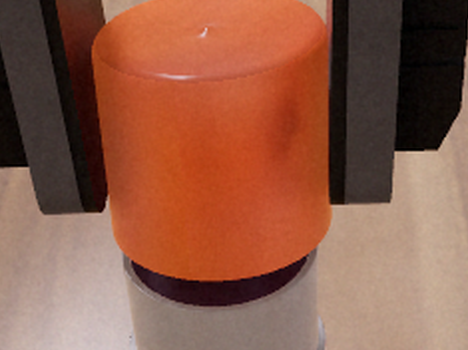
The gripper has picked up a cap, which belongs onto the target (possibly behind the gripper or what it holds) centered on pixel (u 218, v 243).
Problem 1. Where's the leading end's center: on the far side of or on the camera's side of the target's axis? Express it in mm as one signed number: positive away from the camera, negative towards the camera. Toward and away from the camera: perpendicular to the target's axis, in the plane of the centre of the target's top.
0.3
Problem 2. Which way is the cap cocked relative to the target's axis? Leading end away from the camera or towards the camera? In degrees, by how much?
towards, 6°
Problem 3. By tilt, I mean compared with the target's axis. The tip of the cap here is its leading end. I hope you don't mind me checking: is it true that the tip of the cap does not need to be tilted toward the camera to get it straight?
Yes
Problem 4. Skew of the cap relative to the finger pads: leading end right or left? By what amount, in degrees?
0°
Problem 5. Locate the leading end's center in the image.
[221, 217]
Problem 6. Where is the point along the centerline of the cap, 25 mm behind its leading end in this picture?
[207, 27]
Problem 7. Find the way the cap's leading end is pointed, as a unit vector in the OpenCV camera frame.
[0.10, 0.80, 0.59]
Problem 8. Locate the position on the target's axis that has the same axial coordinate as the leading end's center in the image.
[216, 219]
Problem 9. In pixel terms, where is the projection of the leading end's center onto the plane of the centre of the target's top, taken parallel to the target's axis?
[222, 241]
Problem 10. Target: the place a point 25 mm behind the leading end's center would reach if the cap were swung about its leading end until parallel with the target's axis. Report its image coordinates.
[207, 38]
